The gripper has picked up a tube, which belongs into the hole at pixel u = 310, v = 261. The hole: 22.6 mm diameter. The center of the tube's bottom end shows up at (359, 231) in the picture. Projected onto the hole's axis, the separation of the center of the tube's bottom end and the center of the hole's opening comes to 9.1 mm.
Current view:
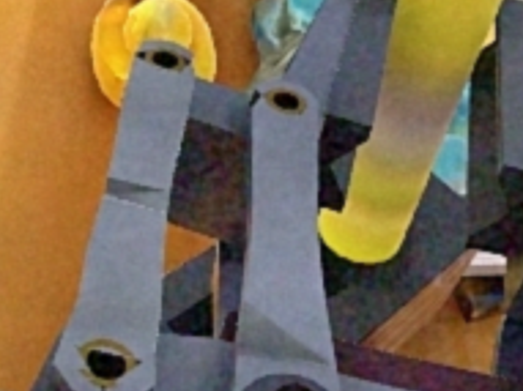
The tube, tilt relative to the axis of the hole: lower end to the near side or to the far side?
near side

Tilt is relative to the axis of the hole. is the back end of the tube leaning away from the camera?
yes

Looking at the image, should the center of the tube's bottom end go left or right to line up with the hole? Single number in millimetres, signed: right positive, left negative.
-8.4

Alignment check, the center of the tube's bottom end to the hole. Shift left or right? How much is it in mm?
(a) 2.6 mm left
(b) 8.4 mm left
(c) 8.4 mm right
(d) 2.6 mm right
b

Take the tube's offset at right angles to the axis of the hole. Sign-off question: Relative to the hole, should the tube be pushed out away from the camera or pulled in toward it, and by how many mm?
In toward the camera, 8.9 mm

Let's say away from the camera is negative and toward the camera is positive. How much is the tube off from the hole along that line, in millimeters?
-8.9 mm
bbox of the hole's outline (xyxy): [267, 225, 353, 299]
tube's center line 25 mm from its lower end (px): (384, 165)
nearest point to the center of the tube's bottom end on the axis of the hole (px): (318, 243)
